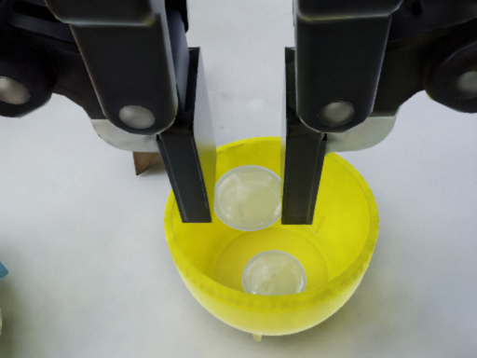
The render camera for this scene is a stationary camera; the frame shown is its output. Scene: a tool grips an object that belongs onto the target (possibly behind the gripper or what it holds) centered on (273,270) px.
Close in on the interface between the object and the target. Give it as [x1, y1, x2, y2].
[120, 128, 350, 358]
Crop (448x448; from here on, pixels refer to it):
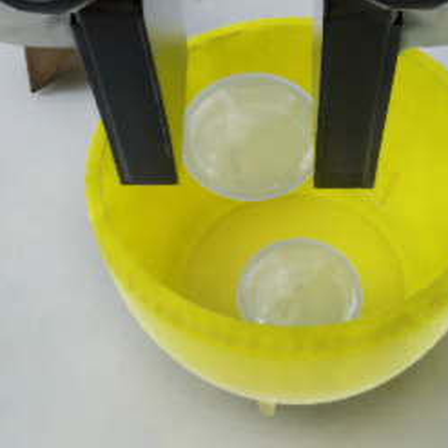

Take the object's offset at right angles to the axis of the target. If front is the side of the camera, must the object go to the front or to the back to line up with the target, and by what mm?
To the back, 2 mm.

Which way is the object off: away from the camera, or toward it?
toward

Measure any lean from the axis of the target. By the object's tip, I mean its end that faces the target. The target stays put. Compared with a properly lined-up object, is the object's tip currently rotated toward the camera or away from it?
The tip is rotated 3° toward the camera.
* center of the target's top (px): (299, 276)
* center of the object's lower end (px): (253, 148)
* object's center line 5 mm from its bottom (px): (252, 121)
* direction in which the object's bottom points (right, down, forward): [0.05, 0.72, 0.70]

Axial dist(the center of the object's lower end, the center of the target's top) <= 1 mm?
no
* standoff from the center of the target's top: 34 mm
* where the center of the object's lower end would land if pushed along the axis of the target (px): (261, 288)
